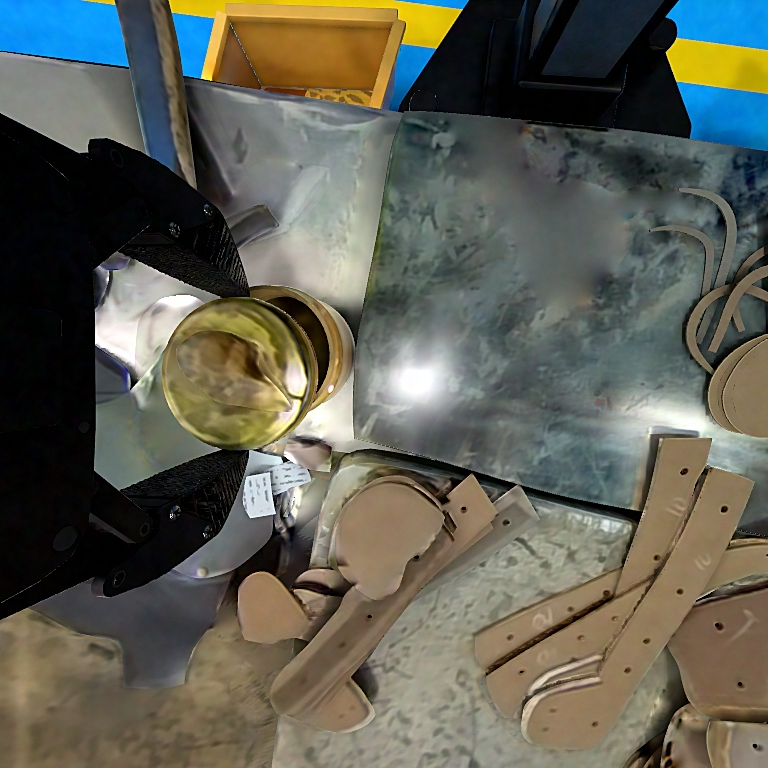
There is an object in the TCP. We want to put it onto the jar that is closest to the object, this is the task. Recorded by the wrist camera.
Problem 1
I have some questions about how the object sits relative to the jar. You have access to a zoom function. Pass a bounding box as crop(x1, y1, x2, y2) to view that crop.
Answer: crop(50, 220, 390, 560)
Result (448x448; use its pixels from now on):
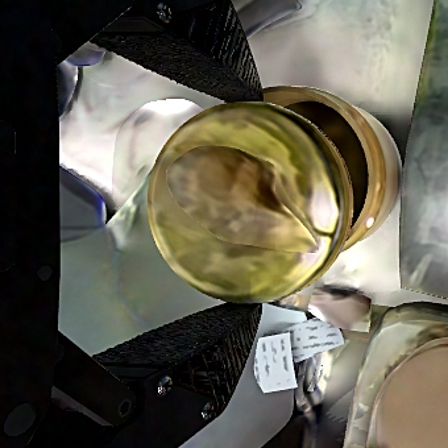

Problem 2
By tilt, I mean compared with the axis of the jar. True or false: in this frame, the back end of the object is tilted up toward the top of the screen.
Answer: True

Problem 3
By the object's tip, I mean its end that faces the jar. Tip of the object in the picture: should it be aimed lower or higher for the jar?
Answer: higher

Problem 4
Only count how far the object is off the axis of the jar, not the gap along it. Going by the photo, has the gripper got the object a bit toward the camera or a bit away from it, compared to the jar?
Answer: A bit away from the camera, 11 mm.

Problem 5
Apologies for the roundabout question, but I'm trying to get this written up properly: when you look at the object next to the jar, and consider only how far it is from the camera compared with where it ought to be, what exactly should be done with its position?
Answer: Move it closer to the camera

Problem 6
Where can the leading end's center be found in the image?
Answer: [256, 203]

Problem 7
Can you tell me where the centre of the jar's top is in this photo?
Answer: [285, 176]

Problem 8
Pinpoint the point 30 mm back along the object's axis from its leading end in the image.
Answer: [216, 202]

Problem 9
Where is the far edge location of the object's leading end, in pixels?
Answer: [162, 214]

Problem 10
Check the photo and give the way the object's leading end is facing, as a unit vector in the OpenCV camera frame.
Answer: [0.05, -0.01, 1.00]

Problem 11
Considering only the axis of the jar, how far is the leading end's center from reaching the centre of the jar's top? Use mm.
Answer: 8 mm

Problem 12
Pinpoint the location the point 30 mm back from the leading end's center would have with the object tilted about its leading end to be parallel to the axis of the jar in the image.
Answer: [217, 210]

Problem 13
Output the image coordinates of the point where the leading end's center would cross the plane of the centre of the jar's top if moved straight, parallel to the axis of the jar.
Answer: [265, 201]

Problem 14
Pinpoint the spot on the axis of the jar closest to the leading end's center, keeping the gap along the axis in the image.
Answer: [277, 177]
